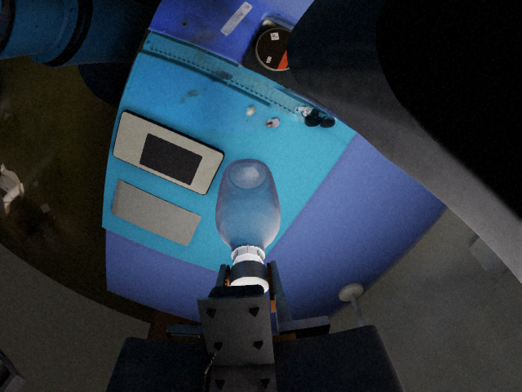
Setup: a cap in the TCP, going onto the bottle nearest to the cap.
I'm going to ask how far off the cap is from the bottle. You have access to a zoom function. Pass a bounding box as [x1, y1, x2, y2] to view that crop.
[210, 220, 310, 320]
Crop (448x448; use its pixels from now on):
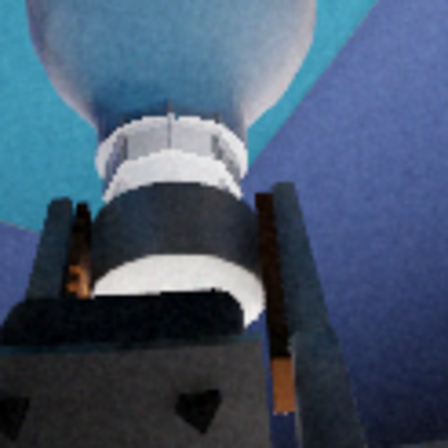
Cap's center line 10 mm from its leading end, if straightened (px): (176, 274)
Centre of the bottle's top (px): (172, 196)
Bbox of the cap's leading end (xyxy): [91, 176, 260, 276]
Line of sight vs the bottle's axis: 50 deg
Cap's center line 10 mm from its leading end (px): (176, 275)
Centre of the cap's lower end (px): (175, 229)
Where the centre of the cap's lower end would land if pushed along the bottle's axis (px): (175, 208)
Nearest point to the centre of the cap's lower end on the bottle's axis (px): (172, 217)
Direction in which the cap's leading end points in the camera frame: [-0.05, -0.56, 0.82]
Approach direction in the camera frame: [-0.05, -0.54, 0.84]

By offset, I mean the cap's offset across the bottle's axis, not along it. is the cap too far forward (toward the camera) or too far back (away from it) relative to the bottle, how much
too far back, 3 mm

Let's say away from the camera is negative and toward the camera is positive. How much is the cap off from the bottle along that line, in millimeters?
-3 mm
